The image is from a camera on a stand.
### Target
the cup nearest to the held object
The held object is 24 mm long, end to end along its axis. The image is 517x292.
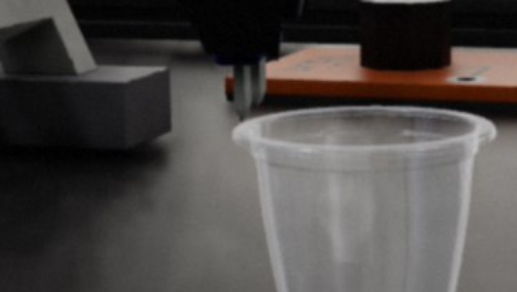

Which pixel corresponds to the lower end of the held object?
(251, 111)
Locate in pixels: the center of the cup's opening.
(364, 125)
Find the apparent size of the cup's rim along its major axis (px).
225
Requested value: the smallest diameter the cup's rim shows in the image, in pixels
37
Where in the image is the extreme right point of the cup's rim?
(477, 123)
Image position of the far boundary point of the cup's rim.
(360, 108)
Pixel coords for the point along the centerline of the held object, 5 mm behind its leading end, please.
(250, 83)
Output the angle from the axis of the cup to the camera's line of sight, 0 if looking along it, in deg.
81
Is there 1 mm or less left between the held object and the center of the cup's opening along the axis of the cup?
yes
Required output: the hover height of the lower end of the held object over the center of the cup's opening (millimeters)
1
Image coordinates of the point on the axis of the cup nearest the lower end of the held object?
(364, 121)
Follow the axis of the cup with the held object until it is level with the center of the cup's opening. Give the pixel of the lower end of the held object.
(251, 115)
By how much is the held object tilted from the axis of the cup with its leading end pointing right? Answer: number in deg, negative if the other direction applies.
1
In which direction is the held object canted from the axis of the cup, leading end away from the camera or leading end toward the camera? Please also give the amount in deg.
4° away
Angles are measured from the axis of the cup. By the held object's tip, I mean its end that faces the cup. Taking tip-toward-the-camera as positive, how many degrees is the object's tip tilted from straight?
-4 degrees
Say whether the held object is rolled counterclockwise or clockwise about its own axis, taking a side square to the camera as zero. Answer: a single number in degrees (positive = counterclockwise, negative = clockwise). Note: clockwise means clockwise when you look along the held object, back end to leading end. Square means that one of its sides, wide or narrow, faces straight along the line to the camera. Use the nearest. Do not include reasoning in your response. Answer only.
-13
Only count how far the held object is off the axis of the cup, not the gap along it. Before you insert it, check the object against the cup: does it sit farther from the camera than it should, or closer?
Farther
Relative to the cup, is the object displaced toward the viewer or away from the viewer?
Away from the viewer
